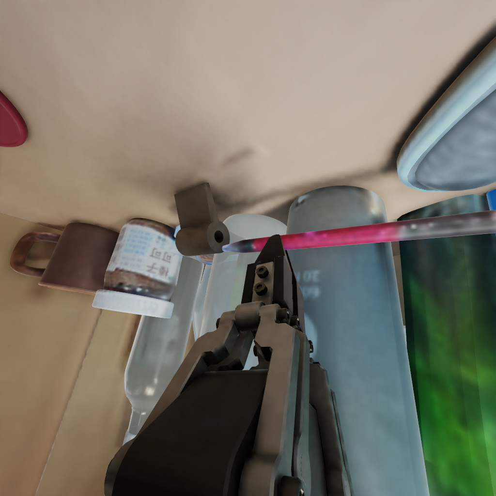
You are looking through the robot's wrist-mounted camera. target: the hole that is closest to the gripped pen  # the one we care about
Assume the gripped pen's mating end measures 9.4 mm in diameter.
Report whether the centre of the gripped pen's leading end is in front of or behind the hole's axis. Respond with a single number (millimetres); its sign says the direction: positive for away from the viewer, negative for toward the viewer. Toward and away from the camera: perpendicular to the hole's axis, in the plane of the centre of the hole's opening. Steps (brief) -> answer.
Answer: Leading end at [223, 248], hole at [218, 236]
Gap along the axis ≈ 6.3 mm
Pushed straight in, it lands at [218, 249]
Its miss has a component of 2.8 px toward the viewer
Scale that way ≈ 0.89 px/mm
Offset = 2.8 / 0.89 = 3.1 mm
Final answer: -3.1

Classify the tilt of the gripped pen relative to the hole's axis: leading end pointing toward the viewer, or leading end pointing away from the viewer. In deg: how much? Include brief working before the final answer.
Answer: Leading end at [223, 248]
50 mm back along its center line: [284, 242]
If it were straight, that would be at [280, 241]
The difference has a component of 3.5 px away from the viewer
At about 0.74 px/mm, that's 3.5 / 0.74 = 4.7 mm
Its rear end leans asin(4.7 / 50) = 5° that way, so its leading end points toward the viewer
Final answer: 5° toward

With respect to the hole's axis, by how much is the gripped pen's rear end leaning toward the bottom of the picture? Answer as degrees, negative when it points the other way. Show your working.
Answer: Leading end at [223, 248]
50 mm back along its center line: [284, 242]
If it were straight, that would be at [280, 241]
The difference has a component of 1.6 px toward the bottom of the picture
At about 1.55 px/mm, that's 1.6 / 1.55 = 1.0 mm
Its rear end leans asin(1.0 / 50) = 1° that way, so its leading end points toward the top of the picture
Final answer: 1

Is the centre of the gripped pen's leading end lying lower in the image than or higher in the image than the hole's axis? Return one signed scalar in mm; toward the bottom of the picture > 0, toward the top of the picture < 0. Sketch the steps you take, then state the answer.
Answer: Leading end at [223, 248], hole at [218, 236]
Gap along the axis ≈ 6.3 mm
Pushed straight in, it lands at [218, 249]
Its miss has a component of 12.2 px toward the bottom of the picture
Scale that way ≈ 1.26 px/mm
Offset = 12.2 / 1.26 = 9.7 mm
Final answer: 9.7

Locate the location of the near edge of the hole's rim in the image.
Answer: [214, 237]

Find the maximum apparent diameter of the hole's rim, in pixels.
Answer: 13

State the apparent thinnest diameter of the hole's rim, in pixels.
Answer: 9

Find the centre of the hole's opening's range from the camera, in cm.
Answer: 17.7 cm

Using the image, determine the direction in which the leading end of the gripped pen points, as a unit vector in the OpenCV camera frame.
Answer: [-0.85, 0.08, 0.53]

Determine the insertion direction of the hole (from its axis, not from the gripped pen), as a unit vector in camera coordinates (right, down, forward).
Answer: [-0.79, 0.09, 0.60]

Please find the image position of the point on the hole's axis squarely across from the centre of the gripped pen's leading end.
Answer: [224, 235]
